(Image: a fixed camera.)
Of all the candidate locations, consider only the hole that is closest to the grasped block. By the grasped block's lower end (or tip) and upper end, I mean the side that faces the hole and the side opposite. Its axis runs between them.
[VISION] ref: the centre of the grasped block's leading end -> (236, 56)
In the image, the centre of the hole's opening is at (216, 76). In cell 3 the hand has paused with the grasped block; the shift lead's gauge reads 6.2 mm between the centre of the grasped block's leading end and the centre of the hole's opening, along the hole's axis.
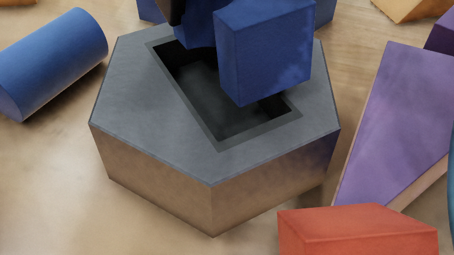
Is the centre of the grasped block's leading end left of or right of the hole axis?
Right
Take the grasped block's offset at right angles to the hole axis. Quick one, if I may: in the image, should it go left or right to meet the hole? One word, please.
left
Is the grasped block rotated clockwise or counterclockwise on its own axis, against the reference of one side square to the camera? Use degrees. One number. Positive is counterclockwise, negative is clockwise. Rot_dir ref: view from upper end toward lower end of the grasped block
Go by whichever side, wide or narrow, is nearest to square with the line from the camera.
27
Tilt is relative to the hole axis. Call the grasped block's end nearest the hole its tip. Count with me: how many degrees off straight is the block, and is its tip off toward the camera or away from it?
6 degrees, toward the camera.
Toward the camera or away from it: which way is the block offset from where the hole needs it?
Away
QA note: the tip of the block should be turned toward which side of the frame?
Left
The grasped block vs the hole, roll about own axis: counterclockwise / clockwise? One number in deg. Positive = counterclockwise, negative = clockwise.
-1
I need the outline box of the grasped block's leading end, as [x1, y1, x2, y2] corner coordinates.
[173, 17, 311, 109]
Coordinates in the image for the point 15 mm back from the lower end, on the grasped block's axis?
(234, 29)
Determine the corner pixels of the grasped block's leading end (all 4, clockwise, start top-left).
(173, 36), (233, 17), (311, 79), (239, 109)
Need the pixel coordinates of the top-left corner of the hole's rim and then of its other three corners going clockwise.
(151, 46), (216, 26), (293, 110), (217, 142)
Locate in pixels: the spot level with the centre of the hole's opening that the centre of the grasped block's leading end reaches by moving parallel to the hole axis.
(235, 65)
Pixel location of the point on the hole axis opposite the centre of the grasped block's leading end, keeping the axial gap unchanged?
(216, 66)
